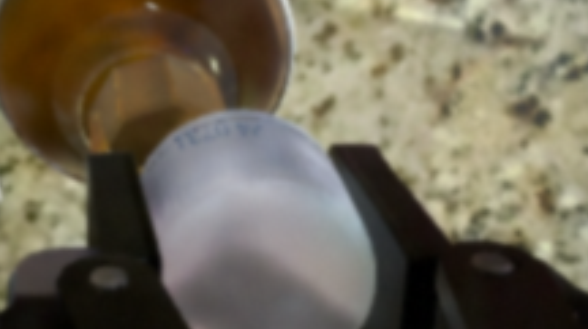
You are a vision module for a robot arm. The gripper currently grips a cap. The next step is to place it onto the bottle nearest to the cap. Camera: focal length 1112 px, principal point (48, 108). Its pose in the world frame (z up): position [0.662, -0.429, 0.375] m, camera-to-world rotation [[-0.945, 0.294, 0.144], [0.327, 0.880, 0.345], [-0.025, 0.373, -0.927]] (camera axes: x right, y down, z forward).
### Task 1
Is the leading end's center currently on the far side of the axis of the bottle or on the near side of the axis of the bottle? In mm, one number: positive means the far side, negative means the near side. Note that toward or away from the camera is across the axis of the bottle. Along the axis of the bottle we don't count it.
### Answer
-1.9

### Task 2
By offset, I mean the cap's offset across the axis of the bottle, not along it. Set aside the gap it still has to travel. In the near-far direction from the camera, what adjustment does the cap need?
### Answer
Move it farther from the camera.

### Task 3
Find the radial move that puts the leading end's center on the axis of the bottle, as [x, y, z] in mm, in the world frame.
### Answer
[9.2, 1.1, 0.0]

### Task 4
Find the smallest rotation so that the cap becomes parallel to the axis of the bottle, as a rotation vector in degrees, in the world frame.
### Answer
[-1, -1, 0]

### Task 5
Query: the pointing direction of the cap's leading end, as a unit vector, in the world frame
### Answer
[-0.01, 0.02, -1.00]

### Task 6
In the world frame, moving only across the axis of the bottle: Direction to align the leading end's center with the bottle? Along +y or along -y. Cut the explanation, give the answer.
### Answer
+y

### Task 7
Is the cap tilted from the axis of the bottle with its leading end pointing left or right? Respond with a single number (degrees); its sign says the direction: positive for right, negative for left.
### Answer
+1

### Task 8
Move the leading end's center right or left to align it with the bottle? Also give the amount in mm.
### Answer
Left, 9.1 mm

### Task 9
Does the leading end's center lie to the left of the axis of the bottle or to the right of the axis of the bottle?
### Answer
Right

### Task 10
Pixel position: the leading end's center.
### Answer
(236, 205)

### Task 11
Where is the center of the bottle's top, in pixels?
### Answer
(168, 168)

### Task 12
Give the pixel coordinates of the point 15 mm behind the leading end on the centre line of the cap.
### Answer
(249, 254)

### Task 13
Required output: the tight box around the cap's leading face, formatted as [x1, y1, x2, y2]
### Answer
[134, 109, 339, 295]

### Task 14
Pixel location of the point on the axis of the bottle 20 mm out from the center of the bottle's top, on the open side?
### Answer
(178, 225)

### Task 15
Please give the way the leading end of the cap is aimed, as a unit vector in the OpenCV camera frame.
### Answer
[0.04, -0.36, 0.93]

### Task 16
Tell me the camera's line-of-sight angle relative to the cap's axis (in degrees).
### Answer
27 degrees

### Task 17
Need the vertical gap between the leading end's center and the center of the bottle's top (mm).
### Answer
21.4 mm

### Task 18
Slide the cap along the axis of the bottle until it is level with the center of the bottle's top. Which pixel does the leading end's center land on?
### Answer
(219, 147)

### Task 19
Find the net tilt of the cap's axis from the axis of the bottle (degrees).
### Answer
1 degree
